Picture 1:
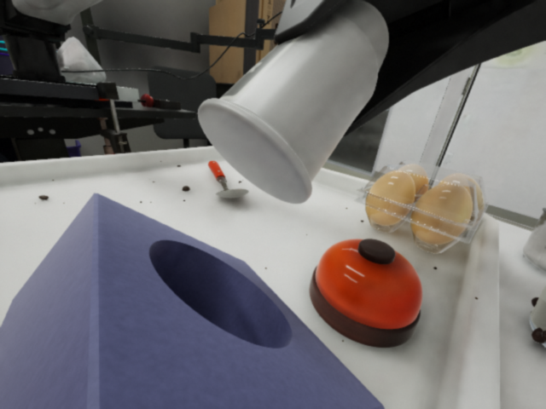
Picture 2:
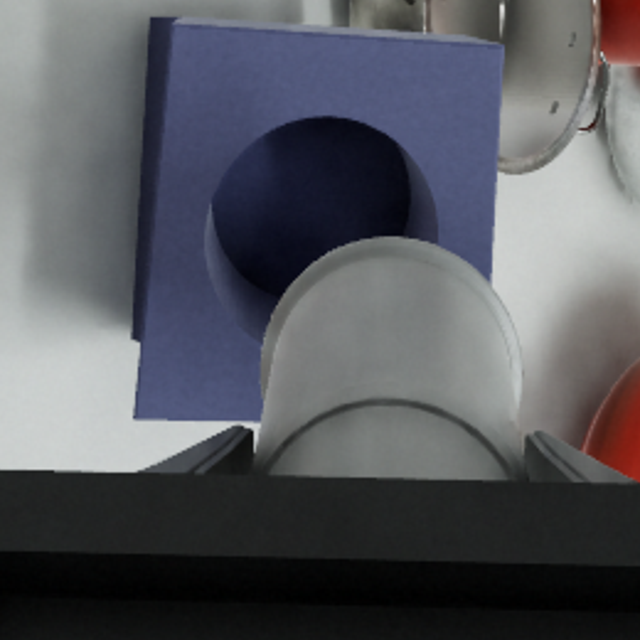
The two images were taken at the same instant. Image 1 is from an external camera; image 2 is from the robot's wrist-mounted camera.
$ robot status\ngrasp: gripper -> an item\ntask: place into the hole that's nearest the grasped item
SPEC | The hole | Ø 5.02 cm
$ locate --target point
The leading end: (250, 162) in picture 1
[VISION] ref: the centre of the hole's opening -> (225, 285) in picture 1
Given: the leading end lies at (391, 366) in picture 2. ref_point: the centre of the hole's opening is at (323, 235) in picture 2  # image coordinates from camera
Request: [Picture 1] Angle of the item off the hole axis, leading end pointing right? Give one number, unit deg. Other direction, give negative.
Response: -4

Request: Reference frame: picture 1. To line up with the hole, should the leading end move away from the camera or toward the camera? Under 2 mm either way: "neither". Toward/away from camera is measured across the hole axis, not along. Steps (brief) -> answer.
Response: Picture 1: leading end at (250, 162), hole at (225, 285)
Picture 2: leading end at (391, 366), hole at (323, 235)
Let g be the gap along the axis, d the offset away from picture 1's camera, and s the offset to the right in picture 1
s ≈ -16.1 mm
In picture 1 it looks 36.5 mm out along the axis: 0.96 g + 0.29 d + 0.03 s = 36.5
In picture 2 it looks 5.1 mm across the axis (right is positive): -0.84 d - 0.54 s = 5.1
Solving: g = 37.2 mm, d = 4.3 mm
Answer: toward

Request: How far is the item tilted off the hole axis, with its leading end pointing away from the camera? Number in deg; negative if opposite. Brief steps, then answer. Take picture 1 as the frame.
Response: If it were straight, the item would be seen about 100° from end-on
It's seen about 108° from end-on
Its tail end leans 108 - 100 = 8° away from the camera, so its leading end points toward the camera
Answer: -8
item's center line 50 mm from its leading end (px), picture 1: (329, 69)
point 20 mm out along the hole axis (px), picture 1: (261, 232)
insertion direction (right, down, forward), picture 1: [-0.56, 0.82, -0.08]
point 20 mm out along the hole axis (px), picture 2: (330, 261)
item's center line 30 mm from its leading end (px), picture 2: (389, 458)
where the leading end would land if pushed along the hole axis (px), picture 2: (367, 300)
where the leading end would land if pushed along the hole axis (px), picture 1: (185, 254)
